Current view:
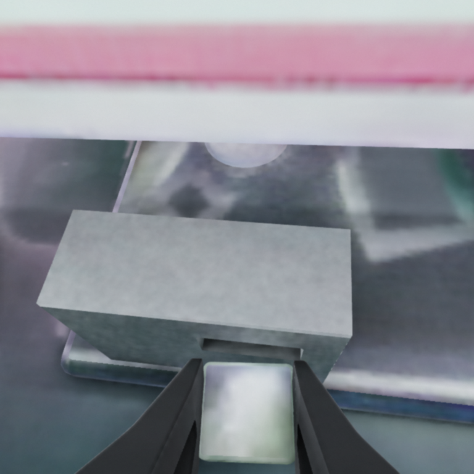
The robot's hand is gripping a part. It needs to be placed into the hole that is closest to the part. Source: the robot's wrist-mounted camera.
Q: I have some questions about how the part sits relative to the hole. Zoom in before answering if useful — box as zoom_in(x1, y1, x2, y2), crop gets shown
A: zoom_in(170, 284, 360, 474)
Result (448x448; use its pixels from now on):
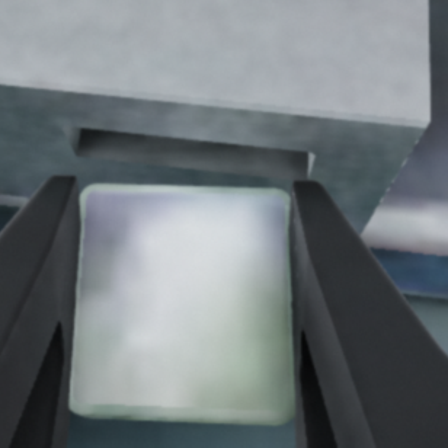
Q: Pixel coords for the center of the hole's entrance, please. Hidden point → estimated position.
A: [188, 154]
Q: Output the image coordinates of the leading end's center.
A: [186, 193]
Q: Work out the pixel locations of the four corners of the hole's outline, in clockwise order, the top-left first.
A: [60, 125], [316, 152], [307, 181], [76, 156]
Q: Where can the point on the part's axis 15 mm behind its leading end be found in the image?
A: [183, 332]
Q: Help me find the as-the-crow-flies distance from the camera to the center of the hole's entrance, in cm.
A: 11.5 cm
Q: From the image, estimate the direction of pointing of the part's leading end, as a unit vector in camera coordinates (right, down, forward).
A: [0.04, -0.86, 0.51]
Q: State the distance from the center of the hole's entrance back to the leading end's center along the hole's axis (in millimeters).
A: 3.5
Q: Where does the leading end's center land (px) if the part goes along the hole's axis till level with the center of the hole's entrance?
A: [189, 164]
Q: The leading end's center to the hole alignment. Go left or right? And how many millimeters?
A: 0.2 mm left
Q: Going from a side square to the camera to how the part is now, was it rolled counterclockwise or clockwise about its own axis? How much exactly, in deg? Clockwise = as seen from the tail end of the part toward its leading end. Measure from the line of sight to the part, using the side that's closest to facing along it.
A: 1.5° counterclockwise
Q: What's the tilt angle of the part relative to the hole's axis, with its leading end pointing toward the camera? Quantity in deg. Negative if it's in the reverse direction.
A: -0.9
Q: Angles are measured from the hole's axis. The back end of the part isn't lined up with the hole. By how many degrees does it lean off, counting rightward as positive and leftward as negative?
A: +5.0°
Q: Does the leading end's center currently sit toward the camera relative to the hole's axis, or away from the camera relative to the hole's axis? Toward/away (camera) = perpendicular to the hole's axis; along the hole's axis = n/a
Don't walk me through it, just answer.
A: away
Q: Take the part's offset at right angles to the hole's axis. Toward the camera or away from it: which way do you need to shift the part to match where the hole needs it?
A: Toward
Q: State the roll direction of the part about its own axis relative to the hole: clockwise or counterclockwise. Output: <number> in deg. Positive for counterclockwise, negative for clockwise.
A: -0.9
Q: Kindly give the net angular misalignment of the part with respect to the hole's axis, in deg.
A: 5.1
